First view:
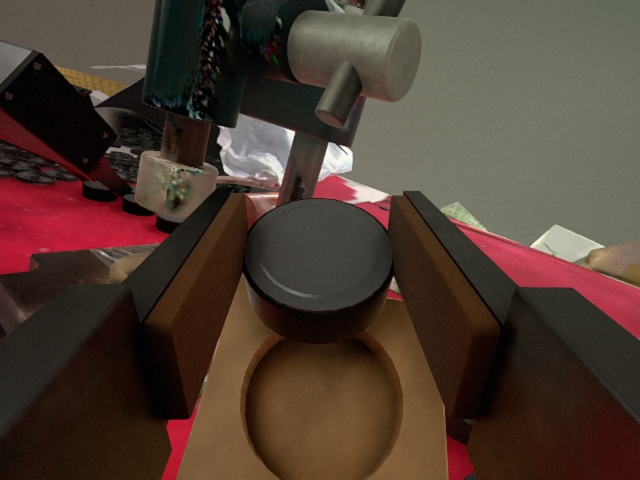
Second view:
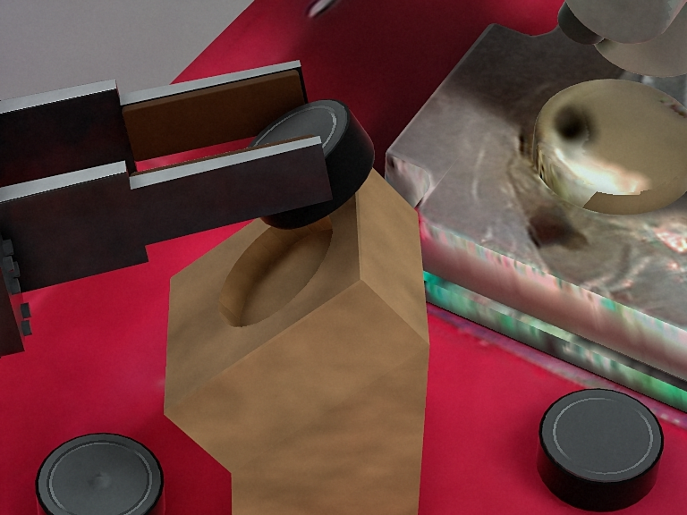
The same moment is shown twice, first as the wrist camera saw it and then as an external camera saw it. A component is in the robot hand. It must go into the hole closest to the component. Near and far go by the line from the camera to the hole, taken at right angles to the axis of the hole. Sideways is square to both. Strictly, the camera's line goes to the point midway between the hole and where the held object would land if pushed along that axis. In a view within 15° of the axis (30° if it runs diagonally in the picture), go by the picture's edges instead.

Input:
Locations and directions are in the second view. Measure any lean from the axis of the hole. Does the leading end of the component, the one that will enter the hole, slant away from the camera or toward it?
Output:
away
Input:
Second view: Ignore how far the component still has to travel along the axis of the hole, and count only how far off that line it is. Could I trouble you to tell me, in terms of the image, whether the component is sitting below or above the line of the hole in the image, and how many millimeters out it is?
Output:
Above, 23.4 mm
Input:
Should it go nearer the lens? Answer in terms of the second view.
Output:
No
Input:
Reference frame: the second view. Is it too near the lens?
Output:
Yes
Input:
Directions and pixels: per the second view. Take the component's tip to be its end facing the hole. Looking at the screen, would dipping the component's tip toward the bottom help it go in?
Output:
No
